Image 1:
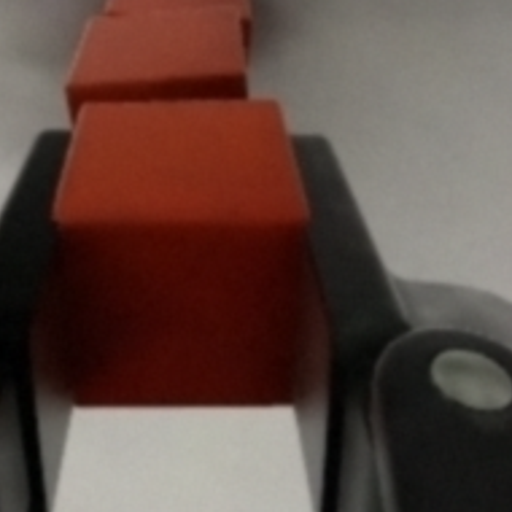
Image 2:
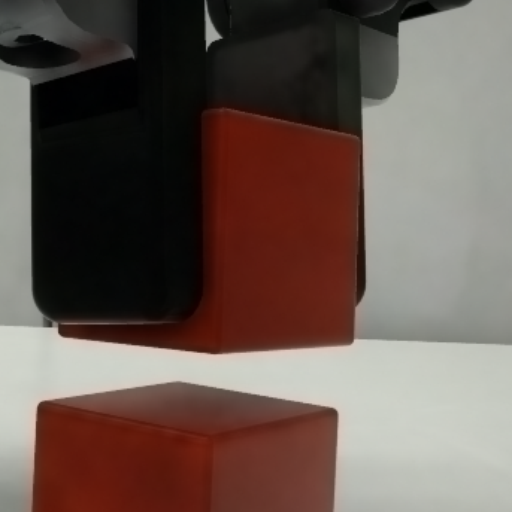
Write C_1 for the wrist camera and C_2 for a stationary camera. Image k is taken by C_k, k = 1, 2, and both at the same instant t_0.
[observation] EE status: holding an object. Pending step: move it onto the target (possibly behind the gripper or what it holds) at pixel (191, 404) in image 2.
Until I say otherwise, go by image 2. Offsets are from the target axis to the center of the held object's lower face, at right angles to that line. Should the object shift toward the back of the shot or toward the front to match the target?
Toward the front
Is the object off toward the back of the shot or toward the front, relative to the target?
Toward the back
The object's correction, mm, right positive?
-1.6 mm
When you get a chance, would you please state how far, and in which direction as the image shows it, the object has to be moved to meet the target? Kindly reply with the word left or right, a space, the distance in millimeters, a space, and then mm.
left 1.6 mm
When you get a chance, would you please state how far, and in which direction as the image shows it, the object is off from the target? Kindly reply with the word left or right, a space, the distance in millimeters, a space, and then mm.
right 1.6 mm
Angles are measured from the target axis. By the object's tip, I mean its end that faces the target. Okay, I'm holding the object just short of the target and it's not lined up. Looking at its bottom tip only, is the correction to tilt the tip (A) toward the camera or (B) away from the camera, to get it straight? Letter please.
B
